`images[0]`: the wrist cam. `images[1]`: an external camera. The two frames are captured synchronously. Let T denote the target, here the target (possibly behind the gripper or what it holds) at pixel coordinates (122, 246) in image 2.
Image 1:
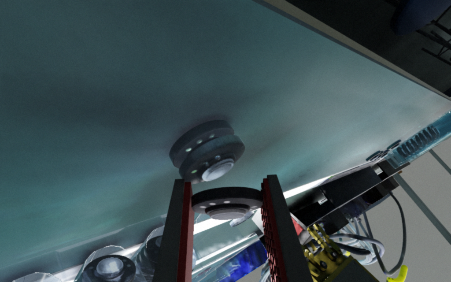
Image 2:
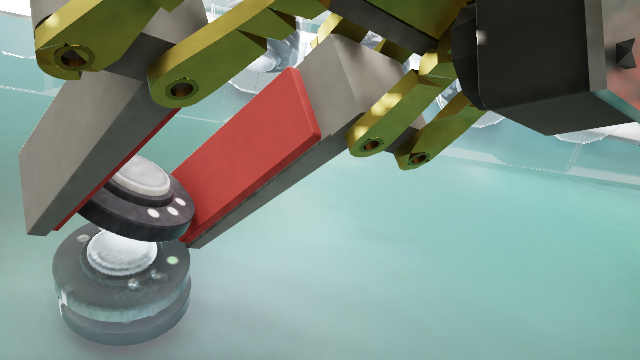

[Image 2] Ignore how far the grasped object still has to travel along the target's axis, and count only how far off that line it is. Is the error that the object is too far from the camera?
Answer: Yes
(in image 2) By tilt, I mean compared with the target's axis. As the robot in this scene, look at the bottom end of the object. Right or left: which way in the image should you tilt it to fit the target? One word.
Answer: right
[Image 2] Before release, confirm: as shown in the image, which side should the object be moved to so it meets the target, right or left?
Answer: Left
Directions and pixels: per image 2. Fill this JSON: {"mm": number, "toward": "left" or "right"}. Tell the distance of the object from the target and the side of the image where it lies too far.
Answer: {"mm": 1.1, "toward": "right"}
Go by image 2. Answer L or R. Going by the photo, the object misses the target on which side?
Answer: R
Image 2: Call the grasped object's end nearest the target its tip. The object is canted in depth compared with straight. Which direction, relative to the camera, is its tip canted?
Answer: Toward the camera
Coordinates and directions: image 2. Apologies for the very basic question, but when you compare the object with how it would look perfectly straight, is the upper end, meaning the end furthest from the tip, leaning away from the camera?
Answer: Yes
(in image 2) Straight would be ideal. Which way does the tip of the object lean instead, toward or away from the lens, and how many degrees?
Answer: Toward the lens, 9°
